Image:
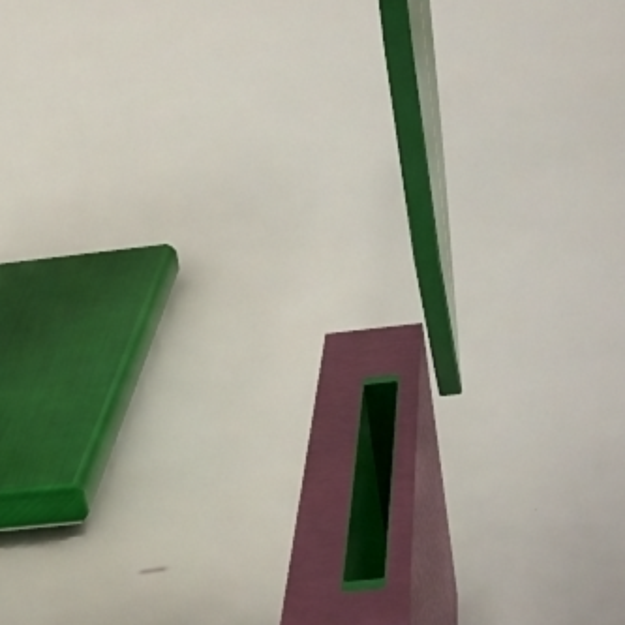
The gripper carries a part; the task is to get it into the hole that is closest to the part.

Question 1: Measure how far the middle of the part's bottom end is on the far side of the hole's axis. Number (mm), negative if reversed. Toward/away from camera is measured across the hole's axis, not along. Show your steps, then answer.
Leading end at (450, 394), hole at (373, 471)
Gap along the axis ≈ 0.3 mm
Pushed straight in, it lands at (451, 397)
Its miss has a component of 63.8 px farther from the camera
Scale that way ≈ 3.12 px/mm
Offset = 63.8 / 3.12 = 20.4 mm
Answer: +20.4

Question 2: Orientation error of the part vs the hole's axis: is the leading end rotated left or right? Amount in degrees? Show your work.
Leading end at (450, 394)
30 mm back along its center line: (426, 167)
If it were straight, that would be at (423, 172)
The difference has a component of 4.2 px right
At about 8.1 px/mm, that's 4.2 / 8.1 = 0.5 mm
Its upper end leans asin(0.5 / 30) = 1° that way, so its leading end points left
Answer: left, 1°

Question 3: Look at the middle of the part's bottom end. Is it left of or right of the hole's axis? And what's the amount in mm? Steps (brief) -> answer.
Leading end at (450, 394), hole at (373, 471)
Gap along the axis ≈ 0.3 mm
Pushed straight in, it lands at (451, 397)
Its miss has a component of 86.9 px right
Scale that way ≈ 8.03 px/mm
Offset = 86.9 / 8.03 = 10.8 mm
Answer: right, 10.8 mm

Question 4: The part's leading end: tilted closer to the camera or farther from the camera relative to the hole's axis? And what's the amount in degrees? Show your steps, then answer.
If it were straight, the part would be seen about 68° from end-on
It's seen about 72° from end-on
Its upper end leans 72 - 68 = 4° farther from the camera, so its leading end points closer to the camera
Answer: closer, 4°
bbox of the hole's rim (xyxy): [343, 381, 397, 582]
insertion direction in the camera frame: [0.17, 0.91, 0.37]
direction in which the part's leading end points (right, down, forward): [0.14, 0.94, 0.30]
